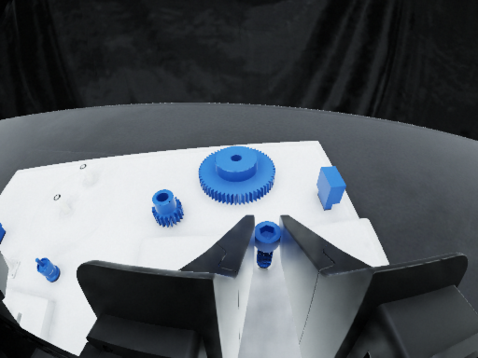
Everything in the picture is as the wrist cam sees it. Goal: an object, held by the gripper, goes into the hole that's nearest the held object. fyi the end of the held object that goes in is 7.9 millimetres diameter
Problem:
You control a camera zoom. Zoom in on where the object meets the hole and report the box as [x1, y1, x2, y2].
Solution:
[220, 200, 320, 300]
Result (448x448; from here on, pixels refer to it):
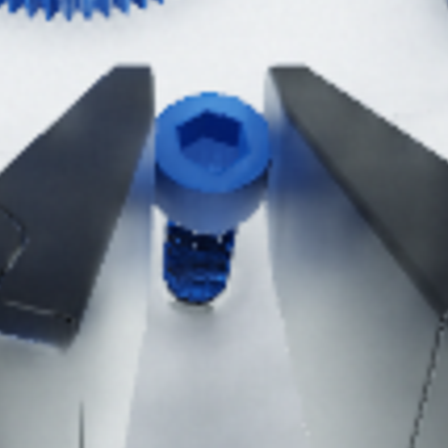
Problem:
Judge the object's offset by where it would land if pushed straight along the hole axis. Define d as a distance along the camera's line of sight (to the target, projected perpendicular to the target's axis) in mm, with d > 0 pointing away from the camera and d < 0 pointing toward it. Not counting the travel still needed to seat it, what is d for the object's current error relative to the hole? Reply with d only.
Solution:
-2.1
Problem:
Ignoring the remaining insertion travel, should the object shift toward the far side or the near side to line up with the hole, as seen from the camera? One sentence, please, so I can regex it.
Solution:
It should shift toward the far side.
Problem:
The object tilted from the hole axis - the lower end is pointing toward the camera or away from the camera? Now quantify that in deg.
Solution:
Toward, 1 deg
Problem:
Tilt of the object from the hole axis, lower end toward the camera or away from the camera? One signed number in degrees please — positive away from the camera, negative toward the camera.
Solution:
-1
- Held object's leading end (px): [195, 275]
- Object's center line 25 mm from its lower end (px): [210, 155]
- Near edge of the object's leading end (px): [191, 305]
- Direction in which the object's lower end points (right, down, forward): [0.02, 0.75, 0.66]
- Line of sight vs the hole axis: 27 deg
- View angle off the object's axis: 29 deg
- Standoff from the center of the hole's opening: 5.7 mm
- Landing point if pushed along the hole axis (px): [192, 296]
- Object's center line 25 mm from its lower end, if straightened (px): [207, 160]
